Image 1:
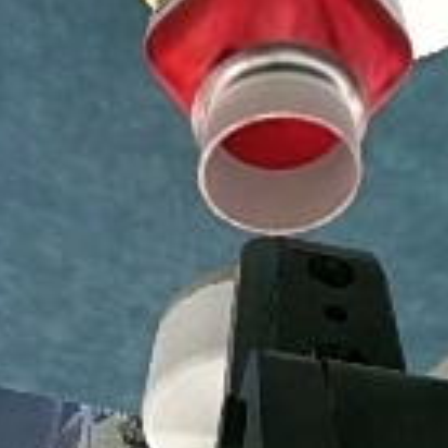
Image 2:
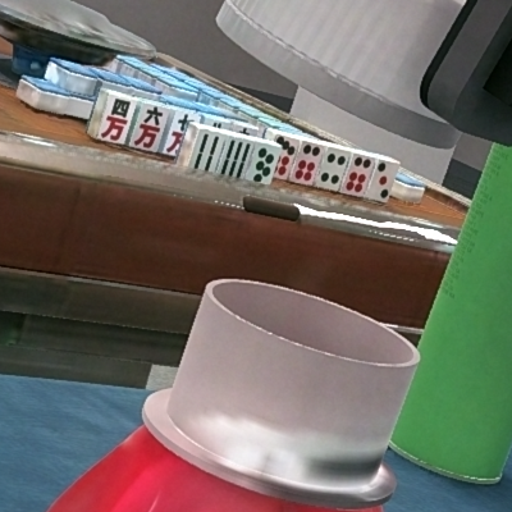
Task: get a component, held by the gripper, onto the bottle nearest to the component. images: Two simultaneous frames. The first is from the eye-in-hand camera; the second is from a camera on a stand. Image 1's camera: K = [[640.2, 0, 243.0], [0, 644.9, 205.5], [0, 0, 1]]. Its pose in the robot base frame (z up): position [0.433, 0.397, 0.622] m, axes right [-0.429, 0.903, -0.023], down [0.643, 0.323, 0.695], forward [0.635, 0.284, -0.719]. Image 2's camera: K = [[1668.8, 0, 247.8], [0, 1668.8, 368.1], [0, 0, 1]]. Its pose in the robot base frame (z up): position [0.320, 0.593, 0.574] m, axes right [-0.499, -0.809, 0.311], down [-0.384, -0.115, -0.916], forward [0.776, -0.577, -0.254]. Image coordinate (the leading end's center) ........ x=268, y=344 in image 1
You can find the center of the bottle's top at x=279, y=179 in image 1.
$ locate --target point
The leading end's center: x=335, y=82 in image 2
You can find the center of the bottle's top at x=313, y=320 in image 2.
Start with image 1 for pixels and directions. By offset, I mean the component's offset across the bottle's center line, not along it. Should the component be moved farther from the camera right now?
No
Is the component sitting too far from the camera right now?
Yes
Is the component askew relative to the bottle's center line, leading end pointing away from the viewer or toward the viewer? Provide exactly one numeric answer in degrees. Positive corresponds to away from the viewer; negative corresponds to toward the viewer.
10
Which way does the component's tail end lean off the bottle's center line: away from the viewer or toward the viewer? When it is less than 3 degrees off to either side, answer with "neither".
Toward
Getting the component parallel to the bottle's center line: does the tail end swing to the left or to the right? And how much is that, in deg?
Right, 1 degree
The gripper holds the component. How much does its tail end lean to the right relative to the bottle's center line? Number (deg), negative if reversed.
-1
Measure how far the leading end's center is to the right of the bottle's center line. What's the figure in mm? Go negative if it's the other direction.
-2.7
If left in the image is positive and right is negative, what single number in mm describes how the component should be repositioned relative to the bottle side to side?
-2.7 mm
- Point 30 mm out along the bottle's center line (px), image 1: x=282, y=291
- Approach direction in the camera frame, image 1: [0.02, -0.69, 0.72]
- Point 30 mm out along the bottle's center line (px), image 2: x=379, y=130
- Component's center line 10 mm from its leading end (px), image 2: x=367, y=22
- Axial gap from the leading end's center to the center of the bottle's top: 34.0 mm
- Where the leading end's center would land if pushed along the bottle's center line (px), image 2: x=264, y=293
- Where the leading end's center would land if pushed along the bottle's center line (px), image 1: x=267, y=215
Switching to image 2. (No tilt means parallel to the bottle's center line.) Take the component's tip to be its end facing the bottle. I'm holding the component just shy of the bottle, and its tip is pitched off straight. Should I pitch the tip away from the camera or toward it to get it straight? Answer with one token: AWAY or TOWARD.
TOWARD
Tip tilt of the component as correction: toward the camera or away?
As correction, the tip should be tilted 4° toward the camera.
